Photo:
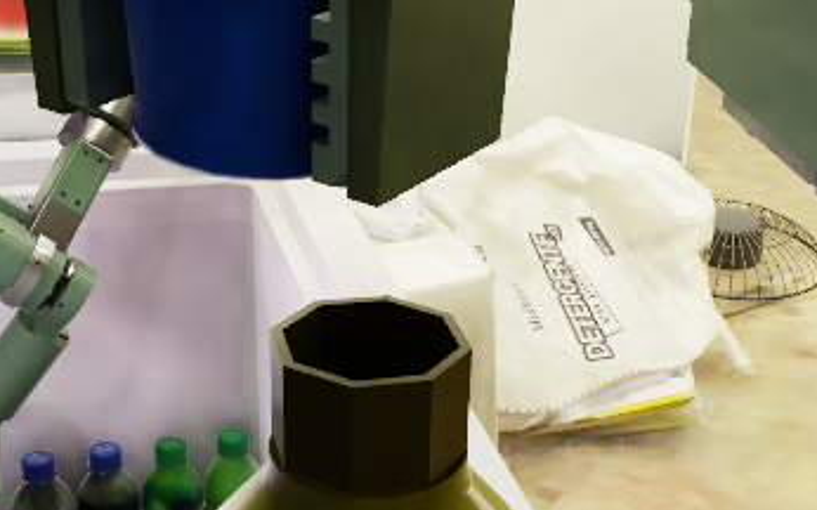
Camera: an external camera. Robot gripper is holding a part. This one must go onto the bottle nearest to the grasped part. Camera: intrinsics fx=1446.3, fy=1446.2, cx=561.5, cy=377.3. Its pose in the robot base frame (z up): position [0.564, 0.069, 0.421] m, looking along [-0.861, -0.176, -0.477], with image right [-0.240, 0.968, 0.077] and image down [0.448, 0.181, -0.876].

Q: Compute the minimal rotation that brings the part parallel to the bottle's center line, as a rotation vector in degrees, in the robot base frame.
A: [-1, -6, 0]
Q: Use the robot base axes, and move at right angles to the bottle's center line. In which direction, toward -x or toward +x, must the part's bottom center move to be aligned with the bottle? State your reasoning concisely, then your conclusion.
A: Move to the right ≈ 10.2 mm, along [-0.37, 0.93, 0.00]
Move further from the camera ≈ 8.9 mm, along [-0.93, -0.37, 0.00]
x: 10.2 × -0.37 + 8.9 × -0.93 = -12.1 mm
So: -x
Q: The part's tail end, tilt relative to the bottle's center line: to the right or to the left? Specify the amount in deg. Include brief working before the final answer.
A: Bottom at (283, 114)
10 mm back along its center line: (276, 24)
If it were straight, that would be at (281, 21)
The difference has a component of 5.3 px to the left
At about 9.8 px/mm, that's 5.3 / 9.8 = 0.5 mm
Its tail end leans asin(0.5 / 10) = 3° that way, so its bottom points to the right
So: Left, 3 degrees
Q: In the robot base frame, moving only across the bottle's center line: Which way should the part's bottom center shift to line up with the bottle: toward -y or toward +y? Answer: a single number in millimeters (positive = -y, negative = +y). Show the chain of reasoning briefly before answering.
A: Move to the right ≈ 10.2 mm, along [-0.37, 0.93, 0.00]
Move further from the camera ≈ 8.9 mm, along [-0.93, -0.37, 0.00]
y: 10.2 × 0.93 + 8.9 × -0.37 = 6.2 mm
So: -6.2
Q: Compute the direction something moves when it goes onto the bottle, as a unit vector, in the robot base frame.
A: [0.00, 0.00, -1.00]
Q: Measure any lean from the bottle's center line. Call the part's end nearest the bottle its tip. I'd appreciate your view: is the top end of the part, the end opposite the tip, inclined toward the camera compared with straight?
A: Yes
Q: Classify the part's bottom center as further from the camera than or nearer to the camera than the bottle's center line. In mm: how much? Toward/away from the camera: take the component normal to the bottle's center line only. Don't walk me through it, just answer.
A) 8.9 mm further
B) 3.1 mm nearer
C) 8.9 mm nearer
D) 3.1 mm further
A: C
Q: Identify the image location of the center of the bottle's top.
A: (372, 338)
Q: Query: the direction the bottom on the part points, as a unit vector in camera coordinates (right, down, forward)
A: [-0.04, 0.82, 0.57]
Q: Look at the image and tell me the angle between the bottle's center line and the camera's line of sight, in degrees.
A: 63 degrees
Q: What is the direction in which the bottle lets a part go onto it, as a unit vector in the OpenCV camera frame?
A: [-0.08, 0.88, 0.48]
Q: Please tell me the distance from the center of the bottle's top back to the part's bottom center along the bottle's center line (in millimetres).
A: 31.8 mm
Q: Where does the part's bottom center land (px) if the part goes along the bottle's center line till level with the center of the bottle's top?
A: (287, 372)
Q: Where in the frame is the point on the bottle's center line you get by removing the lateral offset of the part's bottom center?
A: (376, 91)
